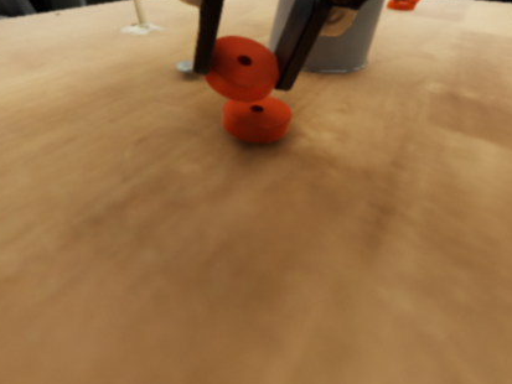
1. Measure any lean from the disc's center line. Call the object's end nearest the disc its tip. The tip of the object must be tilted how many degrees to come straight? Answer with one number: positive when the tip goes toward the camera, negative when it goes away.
+16°
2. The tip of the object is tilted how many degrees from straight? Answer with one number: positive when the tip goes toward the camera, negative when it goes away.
-16°
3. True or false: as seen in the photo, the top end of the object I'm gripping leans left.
False
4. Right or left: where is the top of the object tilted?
right
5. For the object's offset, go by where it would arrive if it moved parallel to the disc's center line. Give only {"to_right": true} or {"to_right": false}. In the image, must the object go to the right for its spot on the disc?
{"to_right": true}
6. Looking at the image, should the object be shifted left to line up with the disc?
No
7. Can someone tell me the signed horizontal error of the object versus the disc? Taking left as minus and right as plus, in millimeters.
-11.7 mm
